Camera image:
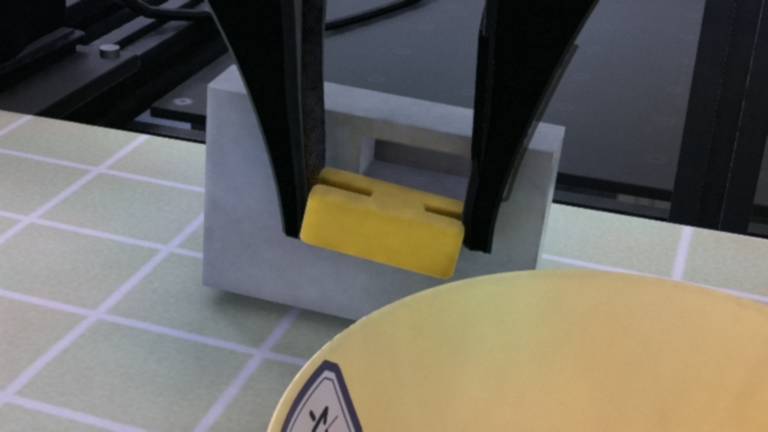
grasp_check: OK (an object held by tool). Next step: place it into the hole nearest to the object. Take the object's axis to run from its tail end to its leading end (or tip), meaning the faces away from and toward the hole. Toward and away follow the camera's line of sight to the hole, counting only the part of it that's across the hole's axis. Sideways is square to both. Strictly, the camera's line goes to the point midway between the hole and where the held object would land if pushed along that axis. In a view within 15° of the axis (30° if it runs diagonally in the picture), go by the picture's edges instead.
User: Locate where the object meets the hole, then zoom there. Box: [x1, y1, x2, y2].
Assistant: [170, 0, 550, 380]
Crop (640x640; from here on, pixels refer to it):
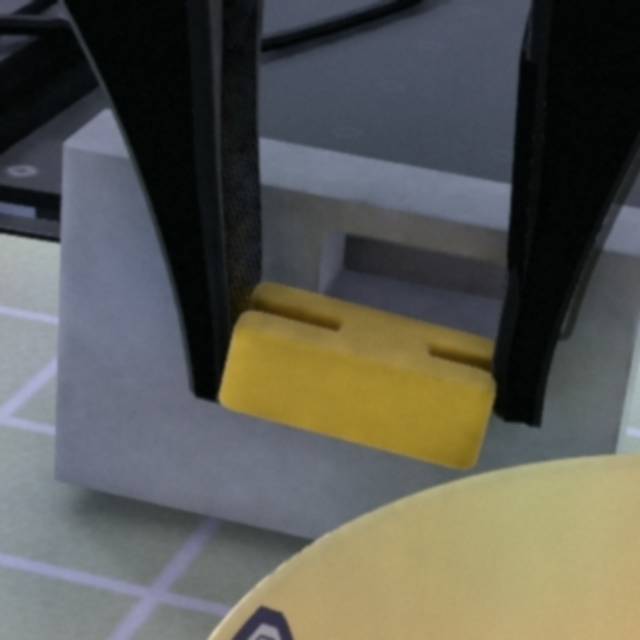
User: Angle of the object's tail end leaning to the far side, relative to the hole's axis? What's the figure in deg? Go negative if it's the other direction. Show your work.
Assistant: If it were straight, the object would be seen about 29° from end-on
It's seen about 19° from end-on
Its tail end leans 29 - 19 = 10° to the near side, so its leading end points to the far side
Final answer: -10
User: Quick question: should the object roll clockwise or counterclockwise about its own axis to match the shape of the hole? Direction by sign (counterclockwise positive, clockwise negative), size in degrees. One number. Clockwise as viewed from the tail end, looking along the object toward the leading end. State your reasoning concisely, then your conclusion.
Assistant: Across its leading end, its midline runs from [253, 315] to [490, 377]
Matched to the hole, that would run from [250, 328] to [493, 364]
So it's rolled about 7° clockwise
Final answer: +7
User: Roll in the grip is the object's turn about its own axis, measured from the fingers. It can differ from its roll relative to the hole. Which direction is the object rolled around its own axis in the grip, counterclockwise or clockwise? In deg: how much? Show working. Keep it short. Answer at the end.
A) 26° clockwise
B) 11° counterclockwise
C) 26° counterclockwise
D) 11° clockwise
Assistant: Across its leading end, its midline runs from [253, 315] to [490, 377]
Square in the fingers, that would run from [250, 337] to [494, 355]
So it's rolled about 11° clockwise
Final answer: D
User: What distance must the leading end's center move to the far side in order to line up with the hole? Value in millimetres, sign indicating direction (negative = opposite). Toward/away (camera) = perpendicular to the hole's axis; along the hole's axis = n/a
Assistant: -4.5
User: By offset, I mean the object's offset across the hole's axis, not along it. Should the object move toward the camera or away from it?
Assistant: toward
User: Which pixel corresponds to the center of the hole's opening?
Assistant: [438, 290]
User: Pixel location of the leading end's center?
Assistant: [371, 346]
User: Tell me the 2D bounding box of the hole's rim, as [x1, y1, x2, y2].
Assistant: [316, 228, 566, 352]
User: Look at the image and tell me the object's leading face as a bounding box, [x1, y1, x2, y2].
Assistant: [244, 277, 501, 414]
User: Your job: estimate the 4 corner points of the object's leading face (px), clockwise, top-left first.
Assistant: [261, 277], [501, 339], [480, 414], [244, 352]
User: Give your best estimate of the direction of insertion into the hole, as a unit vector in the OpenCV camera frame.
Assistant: [0.26, -0.42, 0.87]
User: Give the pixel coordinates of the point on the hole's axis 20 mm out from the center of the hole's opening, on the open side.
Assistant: [404, 348]
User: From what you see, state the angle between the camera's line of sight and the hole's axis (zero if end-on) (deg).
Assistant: 26°
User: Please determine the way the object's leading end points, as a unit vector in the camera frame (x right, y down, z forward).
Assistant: [0.10, -0.31, 0.94]
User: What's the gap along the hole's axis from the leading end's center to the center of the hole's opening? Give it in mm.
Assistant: 16.1 mm
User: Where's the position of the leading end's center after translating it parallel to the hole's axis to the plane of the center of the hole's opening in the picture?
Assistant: [400, 300]
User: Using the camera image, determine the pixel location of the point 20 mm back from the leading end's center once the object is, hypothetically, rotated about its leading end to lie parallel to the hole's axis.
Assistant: [331, 411]
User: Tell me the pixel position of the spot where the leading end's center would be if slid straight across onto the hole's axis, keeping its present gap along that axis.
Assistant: [411, 336]
